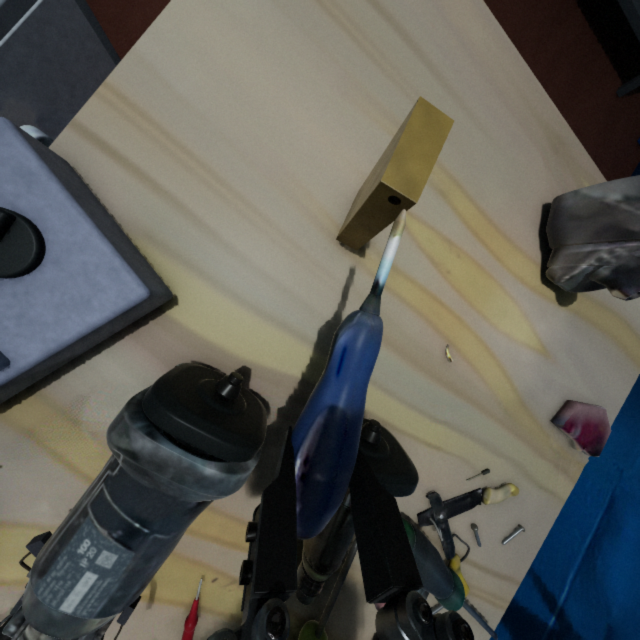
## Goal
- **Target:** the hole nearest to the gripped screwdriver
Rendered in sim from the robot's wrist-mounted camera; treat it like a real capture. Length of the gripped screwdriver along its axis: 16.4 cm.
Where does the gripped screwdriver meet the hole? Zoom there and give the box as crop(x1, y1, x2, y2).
crop(350, 160, 460, 270)
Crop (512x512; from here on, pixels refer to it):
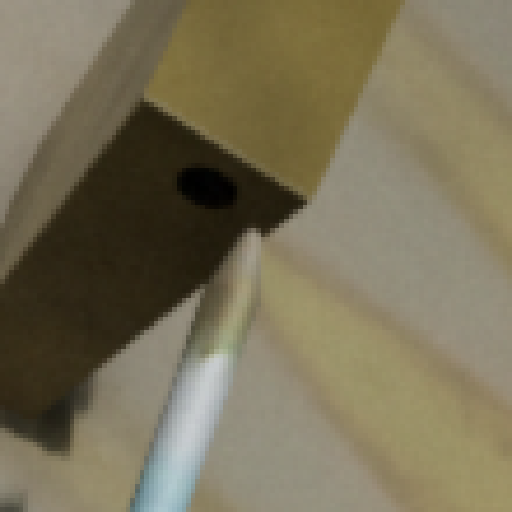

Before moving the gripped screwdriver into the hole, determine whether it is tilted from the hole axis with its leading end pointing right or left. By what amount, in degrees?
7° left

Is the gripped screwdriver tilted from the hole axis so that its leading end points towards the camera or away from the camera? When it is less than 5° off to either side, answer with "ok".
towards

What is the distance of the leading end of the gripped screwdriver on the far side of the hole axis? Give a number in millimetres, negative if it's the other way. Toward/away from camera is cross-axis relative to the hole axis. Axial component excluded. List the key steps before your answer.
Leading end at (253, 231), hole at (206, 187)
Gap along the axis ≈ 7.8 mm
Pushed straight in, it lands at (284, 162)
Its miss has a component of 52.0 px towards the camera
Scale that way ≈ 6.54 px/mm
Offset = 52.0 / 6.54 = 8.0 mm
=> -8.0
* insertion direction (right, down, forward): [0.42, -0.91, 0.03]
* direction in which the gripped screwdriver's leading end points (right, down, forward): [0.28, -0.95, -0.11]
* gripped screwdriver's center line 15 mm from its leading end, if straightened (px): (191, 366)
